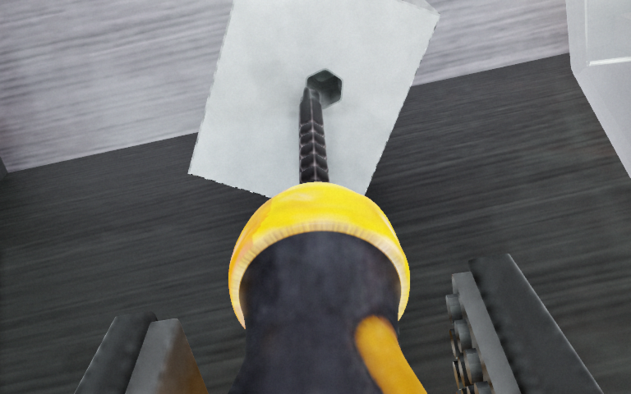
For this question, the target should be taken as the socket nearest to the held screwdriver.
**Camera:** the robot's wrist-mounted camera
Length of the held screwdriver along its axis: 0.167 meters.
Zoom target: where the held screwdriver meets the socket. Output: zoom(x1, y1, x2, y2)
zoom(230, 0, 370, 140)
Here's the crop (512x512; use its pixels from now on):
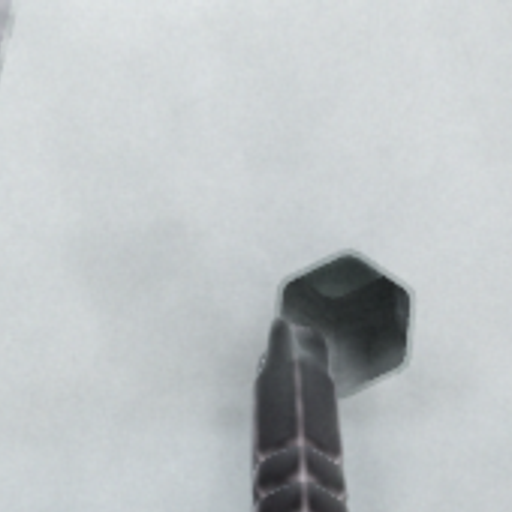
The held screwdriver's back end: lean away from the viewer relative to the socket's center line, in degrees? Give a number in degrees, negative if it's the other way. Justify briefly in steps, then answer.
If it were straight, the held screwdriver would be seen about 17° from end-on
It's seen about 21° from end-on
Its back end leans 21 - 17 = 4° away from the viewer, so its leading end points toward the viewer
Final answer: +4
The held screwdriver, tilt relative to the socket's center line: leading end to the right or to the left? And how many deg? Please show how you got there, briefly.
Leading end at (289, 329)
20 mm back along its center line: (296, 444)
If it were straight, that would be at (290, 424)
The difference has a component of 5.0 px to the right
At about 16.08 px/mm, that's 5.0 / 16.08 = 0.3 mm
Its back end leans asin(0.3 / 20) = 1° that way, so its leading end points to the left
Final answer: left, 1°
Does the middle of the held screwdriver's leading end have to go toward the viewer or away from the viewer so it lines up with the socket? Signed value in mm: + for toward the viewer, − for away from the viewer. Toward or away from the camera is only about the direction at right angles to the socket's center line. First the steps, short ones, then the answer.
Leading end at (289, 329), socket at (344, 324)
Gap along the axis ≈ 22.6 mm
Pushed straight in, it lands at (289, 246)
Its miss has a component of 81.1 px toward the viewer
Scale that way ≈ 12.14 px/mm
Offset = 81.1 / 12.14 = 6.7 mm
Final answer: -6.7
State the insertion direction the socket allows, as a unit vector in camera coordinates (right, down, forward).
[-0.01, -0.46, 0.89]
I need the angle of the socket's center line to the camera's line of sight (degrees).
17°
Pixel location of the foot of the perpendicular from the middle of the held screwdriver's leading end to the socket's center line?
(351, 416)
